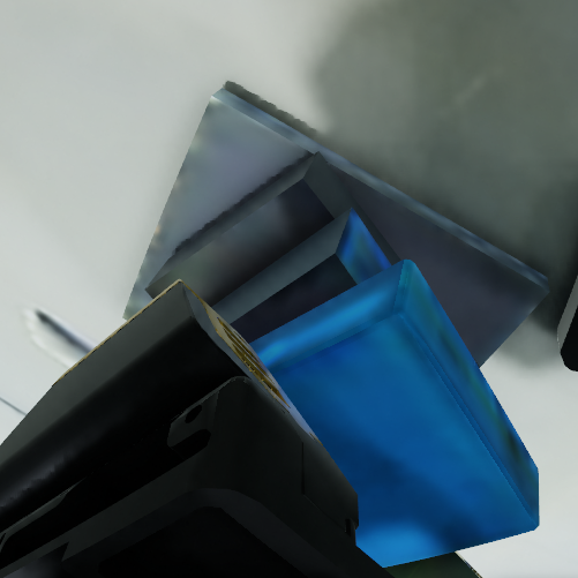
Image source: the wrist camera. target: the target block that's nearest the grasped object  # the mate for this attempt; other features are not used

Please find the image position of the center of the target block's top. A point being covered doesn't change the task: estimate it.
[305, 409]
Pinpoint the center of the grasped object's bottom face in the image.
[318, 440]
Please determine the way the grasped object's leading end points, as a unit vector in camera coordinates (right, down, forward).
[0.25, -0.50, 0.83]
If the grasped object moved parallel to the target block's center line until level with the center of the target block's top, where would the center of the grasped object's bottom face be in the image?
[329, 404]
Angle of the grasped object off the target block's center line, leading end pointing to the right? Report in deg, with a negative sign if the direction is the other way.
1
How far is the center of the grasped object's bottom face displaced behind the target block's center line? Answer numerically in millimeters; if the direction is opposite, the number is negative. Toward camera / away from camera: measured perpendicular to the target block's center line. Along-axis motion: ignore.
-4.8
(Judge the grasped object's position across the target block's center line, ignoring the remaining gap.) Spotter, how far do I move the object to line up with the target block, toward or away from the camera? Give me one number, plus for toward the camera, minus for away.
-4.8 mm
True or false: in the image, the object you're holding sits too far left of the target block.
False
